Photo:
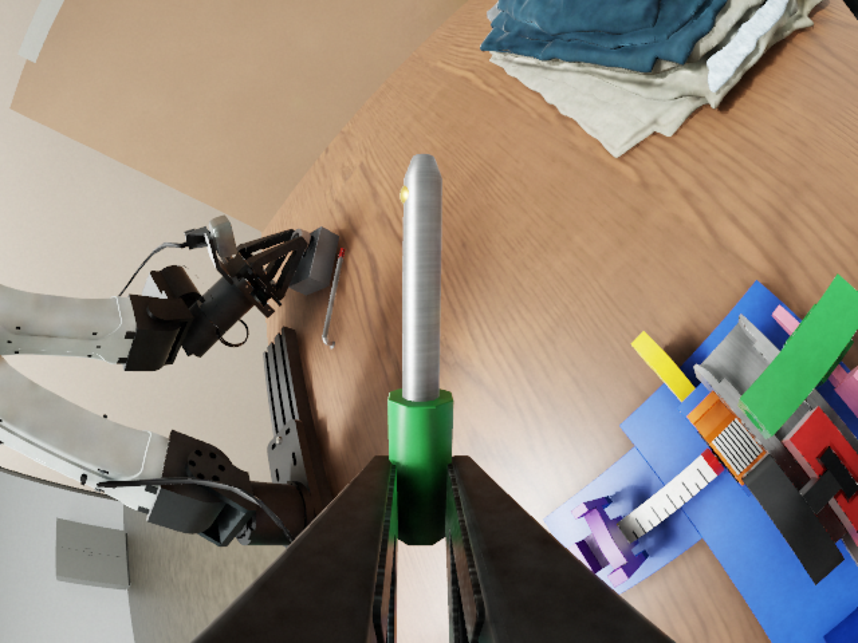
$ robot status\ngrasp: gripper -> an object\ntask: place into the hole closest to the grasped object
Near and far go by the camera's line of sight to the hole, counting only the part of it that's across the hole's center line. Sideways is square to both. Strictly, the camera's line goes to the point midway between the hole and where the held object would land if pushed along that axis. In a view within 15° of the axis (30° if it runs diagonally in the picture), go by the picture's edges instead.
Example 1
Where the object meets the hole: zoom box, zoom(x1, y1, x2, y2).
zoom(240, 190, 380, 330)
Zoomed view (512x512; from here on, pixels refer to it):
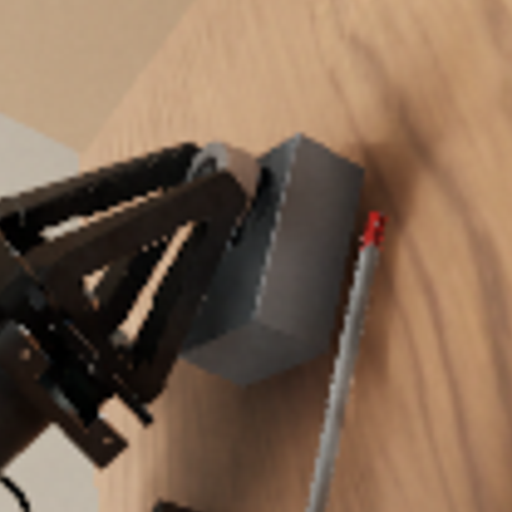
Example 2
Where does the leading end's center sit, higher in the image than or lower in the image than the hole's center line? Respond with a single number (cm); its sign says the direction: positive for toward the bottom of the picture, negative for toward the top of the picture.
-0.27
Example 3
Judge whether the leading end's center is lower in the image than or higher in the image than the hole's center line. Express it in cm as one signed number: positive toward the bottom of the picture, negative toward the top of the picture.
-0.27
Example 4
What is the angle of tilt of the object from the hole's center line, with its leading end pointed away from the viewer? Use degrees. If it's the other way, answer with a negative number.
5
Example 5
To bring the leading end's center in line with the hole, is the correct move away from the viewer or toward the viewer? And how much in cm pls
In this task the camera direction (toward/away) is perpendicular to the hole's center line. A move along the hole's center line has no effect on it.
Unclear from this view: probably between 0.50 cm toward and 1.40 cm away. A closer look or another angle would help.
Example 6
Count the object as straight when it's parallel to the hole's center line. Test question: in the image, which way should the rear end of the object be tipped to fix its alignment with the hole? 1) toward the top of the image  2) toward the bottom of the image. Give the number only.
1
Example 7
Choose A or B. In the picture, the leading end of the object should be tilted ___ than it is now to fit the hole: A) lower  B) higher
A
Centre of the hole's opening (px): x=248, y=206
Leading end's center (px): x=235, y=191
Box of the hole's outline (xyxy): [224, 167, 273, 246]
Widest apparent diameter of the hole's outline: 87 px
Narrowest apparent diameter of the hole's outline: 34 px
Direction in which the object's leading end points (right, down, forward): [0.64, 0.19, 0.75]
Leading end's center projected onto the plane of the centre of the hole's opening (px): x=250, y=198
